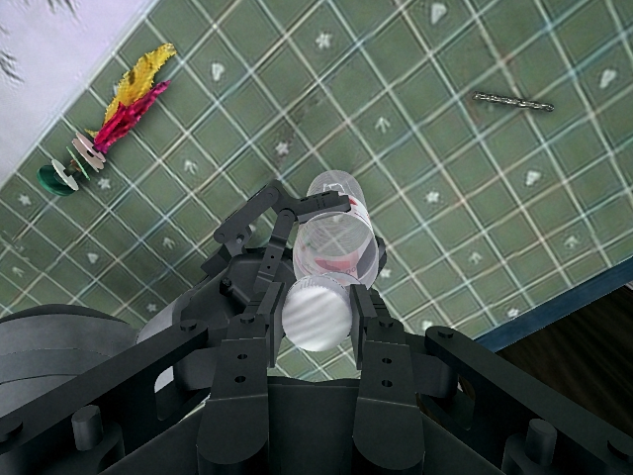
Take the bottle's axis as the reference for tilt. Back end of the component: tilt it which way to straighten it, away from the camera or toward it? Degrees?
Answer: Away from the camera, 12°
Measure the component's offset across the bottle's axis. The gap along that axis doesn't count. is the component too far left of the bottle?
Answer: yes
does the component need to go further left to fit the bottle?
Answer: no
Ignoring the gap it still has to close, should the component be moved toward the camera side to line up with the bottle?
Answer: No
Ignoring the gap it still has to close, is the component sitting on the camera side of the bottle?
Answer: Yes
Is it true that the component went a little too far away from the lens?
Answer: No
